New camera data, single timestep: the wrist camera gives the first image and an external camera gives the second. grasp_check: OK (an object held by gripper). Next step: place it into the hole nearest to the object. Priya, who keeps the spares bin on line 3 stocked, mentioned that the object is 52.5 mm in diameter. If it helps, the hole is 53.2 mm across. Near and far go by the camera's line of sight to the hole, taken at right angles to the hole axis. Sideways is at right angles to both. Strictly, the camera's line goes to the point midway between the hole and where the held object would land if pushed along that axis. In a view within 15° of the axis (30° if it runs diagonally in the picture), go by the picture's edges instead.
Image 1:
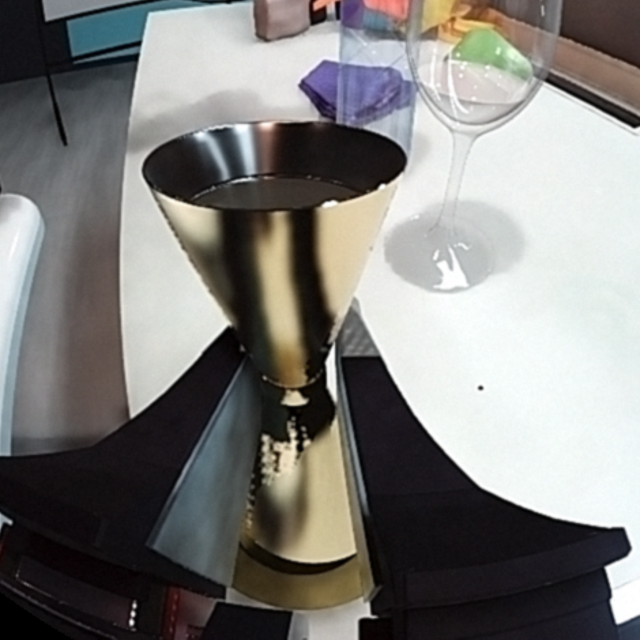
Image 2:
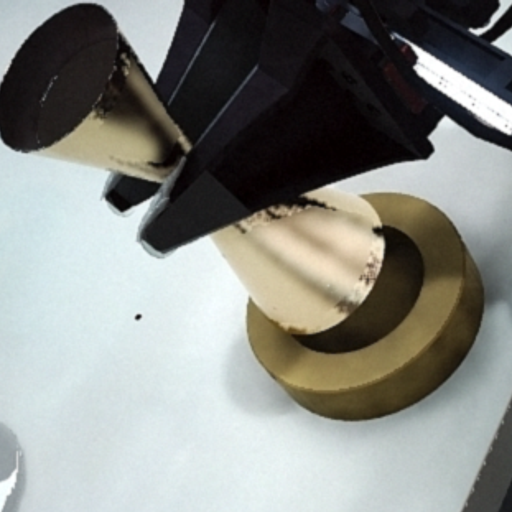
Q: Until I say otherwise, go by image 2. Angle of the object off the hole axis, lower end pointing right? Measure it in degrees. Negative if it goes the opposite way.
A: 12
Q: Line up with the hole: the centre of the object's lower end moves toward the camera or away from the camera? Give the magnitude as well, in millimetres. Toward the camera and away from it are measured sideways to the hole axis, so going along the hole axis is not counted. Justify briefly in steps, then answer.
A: Lower end at (317, 261), hole at (351, 286)
Gap along the axis ≈ 15.4 mm
Pushed straight in, it lands at (335, 286)
Its miss has a component of 9.9 px away from the camera
Scale that way ≈ 2.14 px/mm
Offset = 9.9 / 2.14 = 4.6 mm
So: Toward, 4.6 mm
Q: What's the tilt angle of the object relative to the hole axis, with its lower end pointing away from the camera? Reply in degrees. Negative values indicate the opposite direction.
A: 4
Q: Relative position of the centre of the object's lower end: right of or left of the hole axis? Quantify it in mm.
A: Left, 4.4 mm
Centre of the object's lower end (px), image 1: (312, 496)
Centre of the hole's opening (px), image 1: (299, 511)
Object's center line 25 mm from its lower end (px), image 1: (306, 465)
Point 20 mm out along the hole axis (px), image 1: (294, 502)
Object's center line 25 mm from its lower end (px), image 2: (274, 231)
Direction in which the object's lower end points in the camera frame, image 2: [0.54, 0.36, 0.76]
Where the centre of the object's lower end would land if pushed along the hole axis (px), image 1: (314, 503)
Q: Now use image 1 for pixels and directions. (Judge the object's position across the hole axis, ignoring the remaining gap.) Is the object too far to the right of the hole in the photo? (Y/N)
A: Y
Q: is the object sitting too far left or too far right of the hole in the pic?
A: too far right
